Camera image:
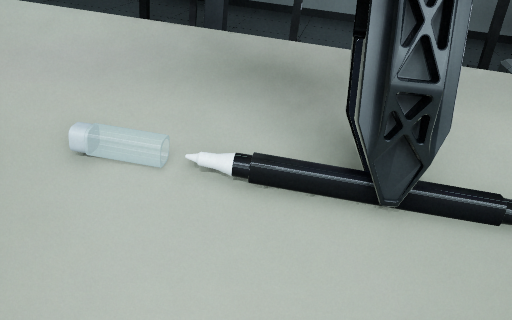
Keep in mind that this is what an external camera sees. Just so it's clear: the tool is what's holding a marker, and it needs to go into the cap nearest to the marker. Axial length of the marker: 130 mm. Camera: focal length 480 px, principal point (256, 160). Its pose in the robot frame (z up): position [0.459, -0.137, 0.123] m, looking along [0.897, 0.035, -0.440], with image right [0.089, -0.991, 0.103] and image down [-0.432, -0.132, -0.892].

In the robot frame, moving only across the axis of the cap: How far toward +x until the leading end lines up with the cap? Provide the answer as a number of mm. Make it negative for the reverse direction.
0.3
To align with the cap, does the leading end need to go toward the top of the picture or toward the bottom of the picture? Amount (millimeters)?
0.4 mm up
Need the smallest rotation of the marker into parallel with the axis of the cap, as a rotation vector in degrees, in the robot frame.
[-1, 0, -1]
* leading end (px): (184, 155)
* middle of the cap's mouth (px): (164, 151)
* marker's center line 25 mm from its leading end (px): (255, 168)
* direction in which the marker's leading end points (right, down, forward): [-0.98, -0.17, 0.07]
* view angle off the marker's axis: 78°
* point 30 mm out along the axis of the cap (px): (249, 165)
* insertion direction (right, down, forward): [-0.98, -0.16, 0.09]
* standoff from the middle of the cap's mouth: 7.2 mm
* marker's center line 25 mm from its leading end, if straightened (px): (255, 167)
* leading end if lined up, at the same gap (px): (185, 154)
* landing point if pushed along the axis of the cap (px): (164, 152)
